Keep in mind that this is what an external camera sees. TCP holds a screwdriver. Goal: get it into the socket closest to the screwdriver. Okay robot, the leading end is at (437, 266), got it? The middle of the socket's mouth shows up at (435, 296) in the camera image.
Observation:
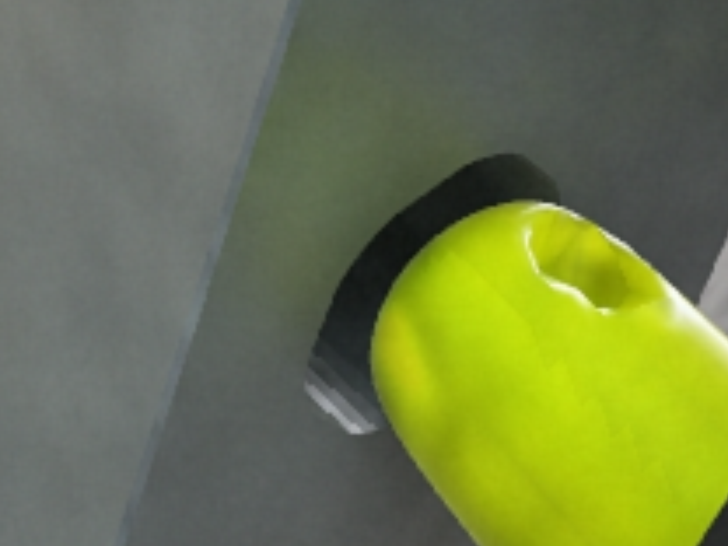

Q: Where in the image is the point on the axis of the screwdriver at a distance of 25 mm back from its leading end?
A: (644, 483)
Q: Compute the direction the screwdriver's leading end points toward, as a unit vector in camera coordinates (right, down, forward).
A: [-0.62, -0.69, 0.38]
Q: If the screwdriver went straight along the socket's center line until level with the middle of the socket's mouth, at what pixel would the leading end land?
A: (432, 262)
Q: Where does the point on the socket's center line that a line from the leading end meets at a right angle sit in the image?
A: (439, 300)
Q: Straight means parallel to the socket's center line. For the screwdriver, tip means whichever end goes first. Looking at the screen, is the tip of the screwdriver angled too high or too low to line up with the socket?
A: Too high
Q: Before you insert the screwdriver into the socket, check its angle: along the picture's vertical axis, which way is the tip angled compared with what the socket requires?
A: Up
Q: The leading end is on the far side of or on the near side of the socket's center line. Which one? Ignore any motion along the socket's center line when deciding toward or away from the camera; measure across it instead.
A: Near side
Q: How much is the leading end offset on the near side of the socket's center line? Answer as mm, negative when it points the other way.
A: 4.0
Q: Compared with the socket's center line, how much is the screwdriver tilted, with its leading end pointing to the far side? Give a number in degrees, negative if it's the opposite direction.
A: -4
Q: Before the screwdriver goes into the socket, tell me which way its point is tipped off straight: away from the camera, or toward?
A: Toward
